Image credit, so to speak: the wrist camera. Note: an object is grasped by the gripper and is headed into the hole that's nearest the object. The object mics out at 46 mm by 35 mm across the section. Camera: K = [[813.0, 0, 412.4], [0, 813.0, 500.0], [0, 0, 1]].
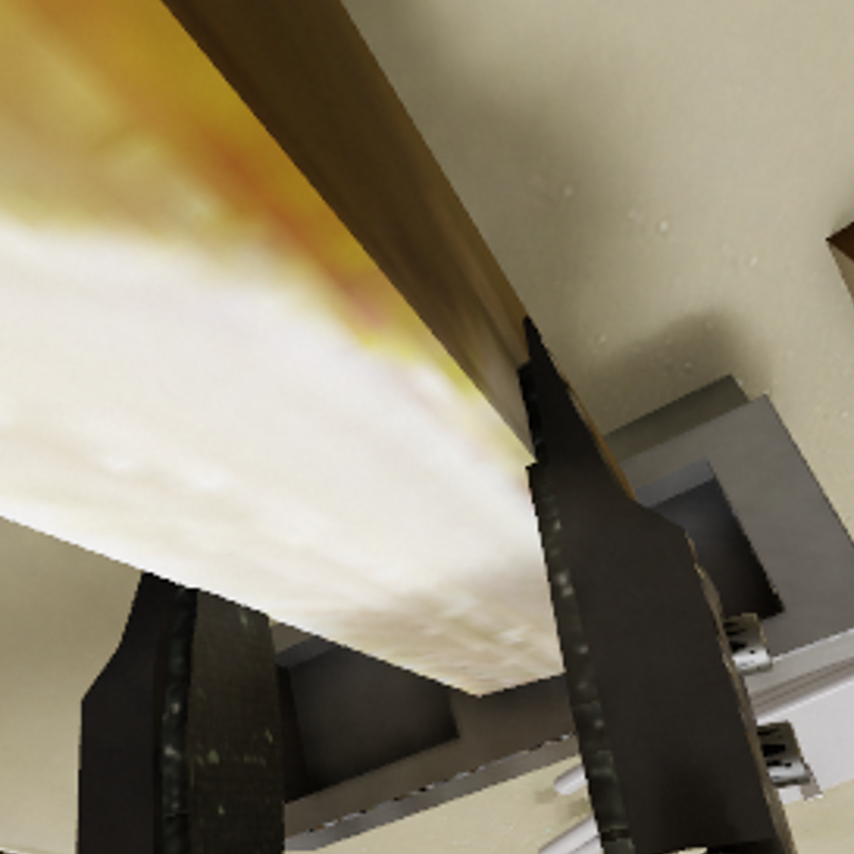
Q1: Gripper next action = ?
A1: Twist the object 6 degrees counterclockwise, as seen from its tail end. Move the object 17 mm right and 3 mm toward the top of the picture. Then slide it straight in.

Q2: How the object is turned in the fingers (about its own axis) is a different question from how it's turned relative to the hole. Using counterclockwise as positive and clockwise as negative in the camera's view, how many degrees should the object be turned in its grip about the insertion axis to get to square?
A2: -2°

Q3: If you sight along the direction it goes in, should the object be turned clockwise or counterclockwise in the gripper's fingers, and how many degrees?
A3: Clockwise, 2 degrees

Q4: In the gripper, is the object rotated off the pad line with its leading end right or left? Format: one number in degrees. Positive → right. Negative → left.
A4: 0
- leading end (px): [556, 593]
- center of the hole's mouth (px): [635, 575]
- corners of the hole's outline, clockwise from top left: [510, 546], [706, 457], [786, 611], [563, 697]
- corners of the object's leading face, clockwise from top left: [450, 553], [634, 491], [682, 640], [478, 695]
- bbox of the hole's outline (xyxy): [510, 457, 786, 697]
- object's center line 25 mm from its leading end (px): [520, 562]
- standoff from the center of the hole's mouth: 4 mm
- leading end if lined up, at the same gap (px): [631, 571]
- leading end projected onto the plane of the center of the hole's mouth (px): [561, 597]
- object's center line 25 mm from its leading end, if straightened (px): [517, 561]
